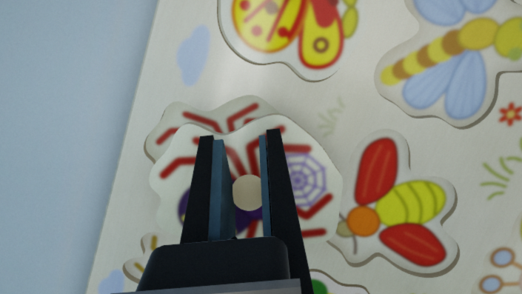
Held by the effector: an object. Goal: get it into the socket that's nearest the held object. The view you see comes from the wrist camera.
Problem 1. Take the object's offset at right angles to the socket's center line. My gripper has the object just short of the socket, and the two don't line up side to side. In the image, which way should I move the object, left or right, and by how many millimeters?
Left, 10 mm

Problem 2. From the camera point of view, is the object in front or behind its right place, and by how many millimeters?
In front, 4 mm

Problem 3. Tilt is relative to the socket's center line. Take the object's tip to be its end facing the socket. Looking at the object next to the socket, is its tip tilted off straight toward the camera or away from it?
Its tip is tilted off away from the camera.

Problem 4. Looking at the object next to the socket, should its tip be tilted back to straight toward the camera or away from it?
Its tip should be tilted back toward the camera.

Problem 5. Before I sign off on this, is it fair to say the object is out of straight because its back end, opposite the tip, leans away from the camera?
No
